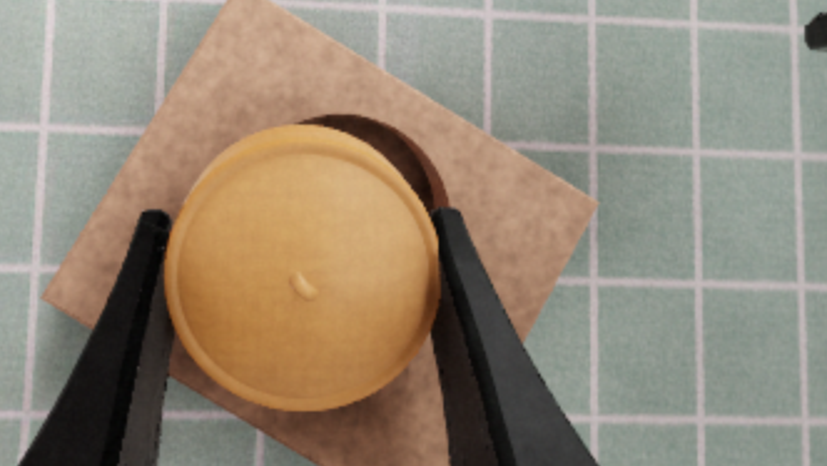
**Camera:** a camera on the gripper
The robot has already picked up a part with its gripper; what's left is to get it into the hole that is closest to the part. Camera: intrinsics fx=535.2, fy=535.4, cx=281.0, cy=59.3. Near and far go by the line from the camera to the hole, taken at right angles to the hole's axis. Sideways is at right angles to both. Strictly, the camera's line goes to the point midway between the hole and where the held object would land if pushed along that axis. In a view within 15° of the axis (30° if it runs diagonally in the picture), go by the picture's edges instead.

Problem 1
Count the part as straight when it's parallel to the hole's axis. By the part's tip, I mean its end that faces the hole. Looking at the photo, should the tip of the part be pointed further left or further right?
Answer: It should be pointed further left.
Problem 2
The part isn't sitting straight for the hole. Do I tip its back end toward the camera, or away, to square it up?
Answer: Toward
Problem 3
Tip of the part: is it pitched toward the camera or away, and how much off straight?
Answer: Toward, 5°
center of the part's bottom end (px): [300, 245]
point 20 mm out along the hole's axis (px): [355, 247]
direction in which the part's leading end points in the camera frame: [0.00, -0.06, 1.00]
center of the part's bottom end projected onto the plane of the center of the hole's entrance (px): [295, 230]
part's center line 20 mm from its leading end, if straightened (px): [308, 272]
